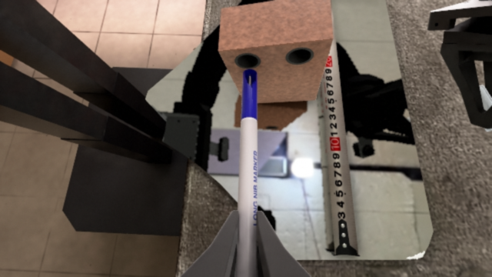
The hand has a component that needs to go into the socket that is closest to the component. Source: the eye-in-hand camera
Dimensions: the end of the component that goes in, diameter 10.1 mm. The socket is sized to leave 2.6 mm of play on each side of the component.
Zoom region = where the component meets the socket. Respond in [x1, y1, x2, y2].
[210, 30, 310, 130]
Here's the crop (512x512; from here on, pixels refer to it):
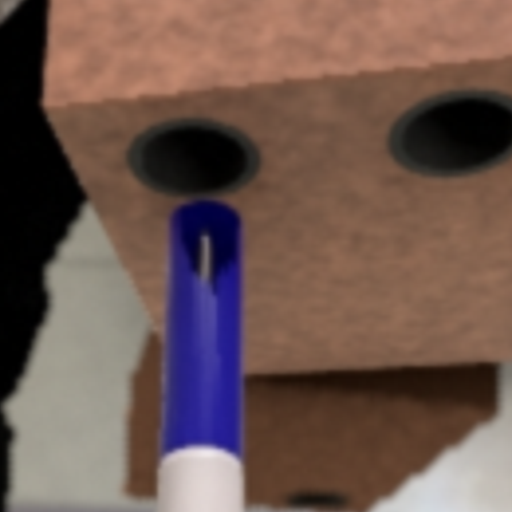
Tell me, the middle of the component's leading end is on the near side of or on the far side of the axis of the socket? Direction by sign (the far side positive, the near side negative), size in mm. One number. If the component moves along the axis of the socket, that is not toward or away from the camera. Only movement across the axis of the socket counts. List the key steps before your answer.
Leading end at [205, 224], socket at [193, 161]
Gap along the axis ≈ 11.3 mm
Pushed straight in, it lands at [207, 152]
Its miss has a component of 9.1 px to the near side
Scale that way ≈ 4.3 px/mm
Offset = 9.1 / 4.3 = 2.1 mm
Answer: -2.1
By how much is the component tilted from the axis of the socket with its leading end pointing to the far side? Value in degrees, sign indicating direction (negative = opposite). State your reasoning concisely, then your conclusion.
If it were straight, the component would be seen about 59° from end-on
It's seen about 48° from end-on
Its tail end leans 59 - 48 = 11° to the near side, so its leading end points to the far side
Answer: +11
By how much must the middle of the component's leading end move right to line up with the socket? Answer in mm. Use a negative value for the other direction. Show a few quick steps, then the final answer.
Leading end at [205, 224], socket at [193, 161]
Gap along the axis ≈ 11.3 mm
Pushed straight in, it lands at [207, 152]
Its miss has a component of 13.4 px right
Scale that way ≈ 7.05 px/mm
Offset = 13.4 / 7.05 = 1.9 mm
Answer: -1.9
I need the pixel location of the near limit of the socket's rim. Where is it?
[194, 126]
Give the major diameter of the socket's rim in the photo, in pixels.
109
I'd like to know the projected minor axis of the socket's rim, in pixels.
65
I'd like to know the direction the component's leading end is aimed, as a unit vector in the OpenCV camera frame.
[0.02, -0.91, 0.42]
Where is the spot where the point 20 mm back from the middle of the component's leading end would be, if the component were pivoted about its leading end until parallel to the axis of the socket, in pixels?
[201, 358]
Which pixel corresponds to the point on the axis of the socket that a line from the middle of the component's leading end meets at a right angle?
[191, 232]
